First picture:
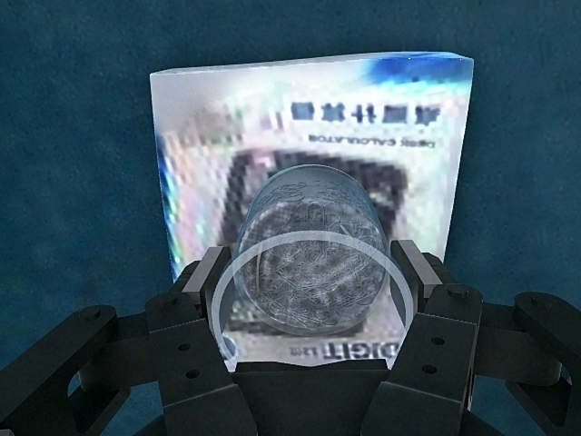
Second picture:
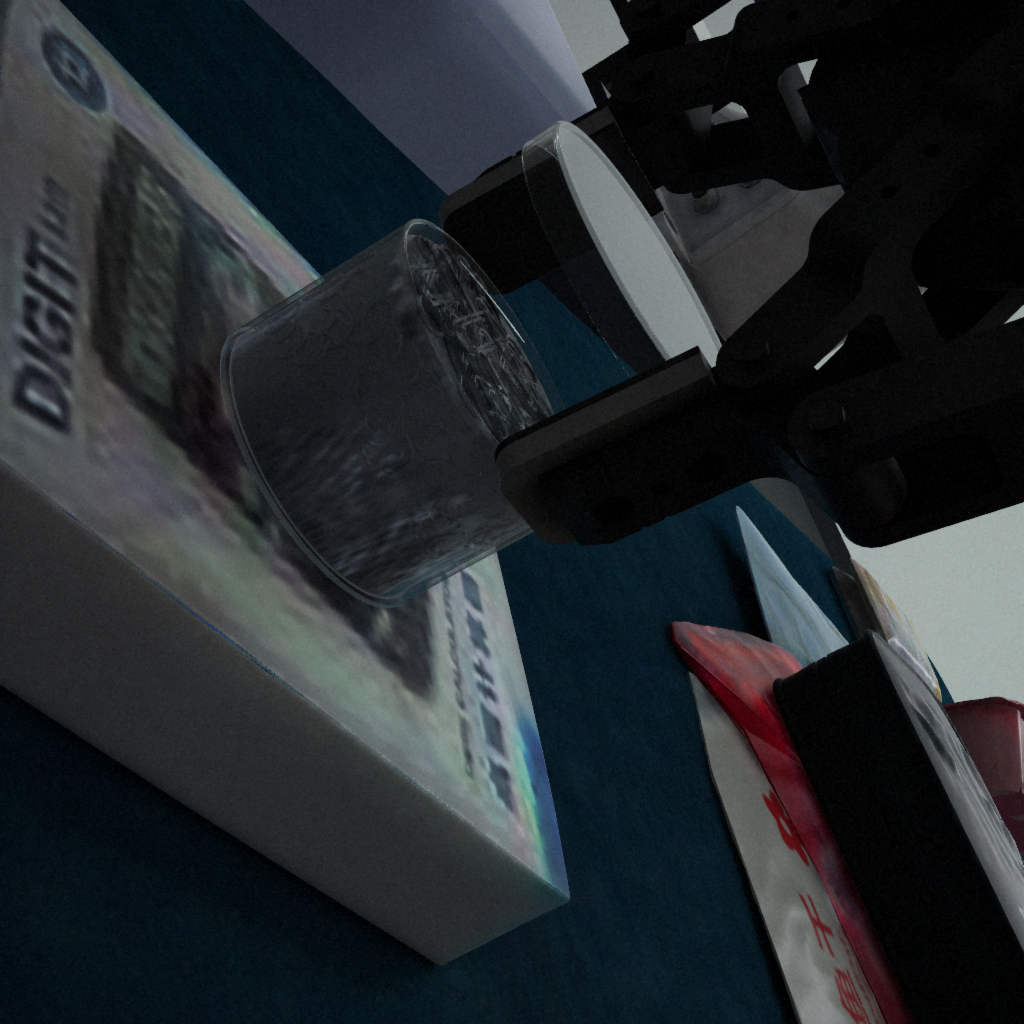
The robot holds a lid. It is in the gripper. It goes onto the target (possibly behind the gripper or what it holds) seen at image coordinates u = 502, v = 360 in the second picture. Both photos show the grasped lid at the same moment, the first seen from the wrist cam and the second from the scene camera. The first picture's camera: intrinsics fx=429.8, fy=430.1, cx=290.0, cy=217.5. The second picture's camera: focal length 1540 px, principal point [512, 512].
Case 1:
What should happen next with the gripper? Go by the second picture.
It's lined up and straight, so push it straight on.
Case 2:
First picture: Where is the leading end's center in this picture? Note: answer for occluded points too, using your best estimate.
[311, 308]
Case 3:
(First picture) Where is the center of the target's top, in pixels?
[311, 271]
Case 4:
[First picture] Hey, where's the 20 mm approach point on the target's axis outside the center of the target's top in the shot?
[311, 302]
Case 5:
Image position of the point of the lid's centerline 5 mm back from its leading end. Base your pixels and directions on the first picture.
[311, 318]
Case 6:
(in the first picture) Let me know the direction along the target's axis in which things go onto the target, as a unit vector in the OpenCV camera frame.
[0.04, -0.38, 0.92]
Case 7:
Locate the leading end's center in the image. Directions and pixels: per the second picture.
[618, 293]
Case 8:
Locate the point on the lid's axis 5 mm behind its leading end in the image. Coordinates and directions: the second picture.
[643, 278]
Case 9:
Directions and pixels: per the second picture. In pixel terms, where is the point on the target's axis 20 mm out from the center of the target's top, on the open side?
[599, 303]
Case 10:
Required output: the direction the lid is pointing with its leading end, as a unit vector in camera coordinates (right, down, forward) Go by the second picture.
[-0.82, 0.47, 0.32]
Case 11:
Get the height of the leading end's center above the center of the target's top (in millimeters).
23.7
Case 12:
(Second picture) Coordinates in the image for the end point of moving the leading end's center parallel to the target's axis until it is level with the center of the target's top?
[502, 361]
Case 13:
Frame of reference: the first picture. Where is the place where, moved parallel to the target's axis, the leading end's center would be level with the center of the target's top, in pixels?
[311, 270]
